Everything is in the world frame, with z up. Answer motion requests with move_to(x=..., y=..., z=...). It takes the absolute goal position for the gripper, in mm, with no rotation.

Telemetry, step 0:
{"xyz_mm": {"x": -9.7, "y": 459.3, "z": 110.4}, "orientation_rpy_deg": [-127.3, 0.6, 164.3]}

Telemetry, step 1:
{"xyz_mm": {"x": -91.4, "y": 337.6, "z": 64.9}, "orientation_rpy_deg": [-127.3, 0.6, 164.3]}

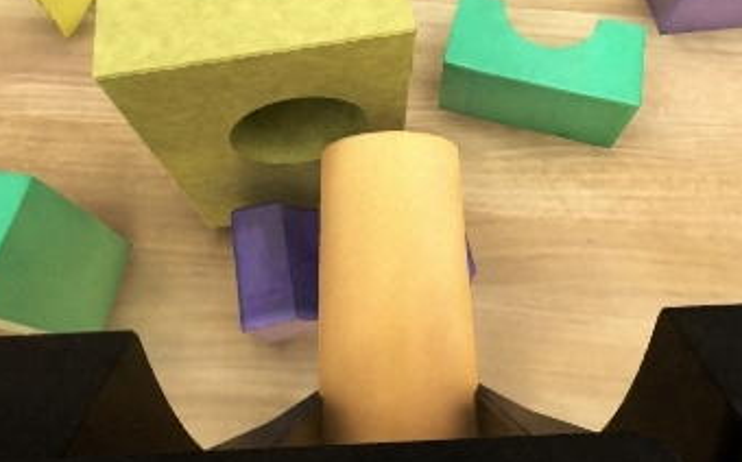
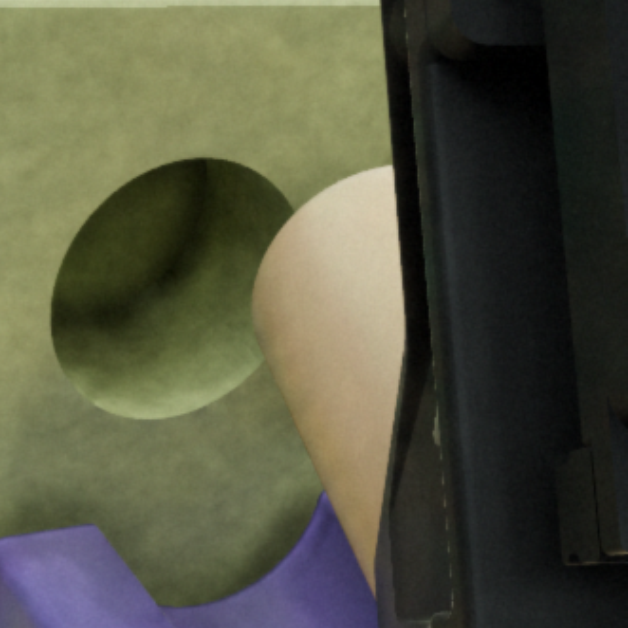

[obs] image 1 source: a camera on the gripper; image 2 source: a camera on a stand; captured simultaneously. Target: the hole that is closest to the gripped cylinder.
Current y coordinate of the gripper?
337.6 mm
